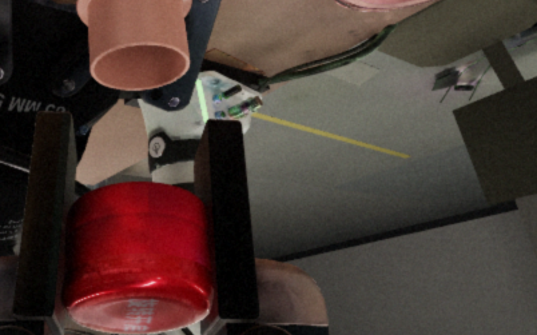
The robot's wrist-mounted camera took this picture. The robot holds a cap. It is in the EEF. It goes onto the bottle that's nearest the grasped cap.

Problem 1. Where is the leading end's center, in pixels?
[137, 216]
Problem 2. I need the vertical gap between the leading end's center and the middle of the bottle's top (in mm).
35.4
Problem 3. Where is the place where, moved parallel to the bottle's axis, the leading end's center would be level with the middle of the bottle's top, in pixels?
[127, 61]
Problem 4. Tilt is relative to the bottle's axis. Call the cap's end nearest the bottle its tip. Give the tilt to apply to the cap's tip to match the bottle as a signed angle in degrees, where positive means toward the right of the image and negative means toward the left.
-2.5°
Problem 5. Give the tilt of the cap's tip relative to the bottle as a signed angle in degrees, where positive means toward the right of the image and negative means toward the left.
+2.5°
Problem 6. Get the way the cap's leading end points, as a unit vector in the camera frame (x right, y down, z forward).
[-0.03, -0.77, 0.64]
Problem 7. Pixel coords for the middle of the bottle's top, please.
[140, 69]
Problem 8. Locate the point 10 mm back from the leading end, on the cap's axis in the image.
[138, 265]
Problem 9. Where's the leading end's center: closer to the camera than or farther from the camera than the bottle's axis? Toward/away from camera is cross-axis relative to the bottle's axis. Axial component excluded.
closer
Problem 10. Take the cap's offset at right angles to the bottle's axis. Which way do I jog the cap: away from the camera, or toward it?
away
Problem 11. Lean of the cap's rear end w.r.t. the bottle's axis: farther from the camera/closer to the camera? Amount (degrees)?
14.2° closer
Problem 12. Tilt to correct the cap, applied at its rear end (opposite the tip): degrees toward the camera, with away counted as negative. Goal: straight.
-14.2°
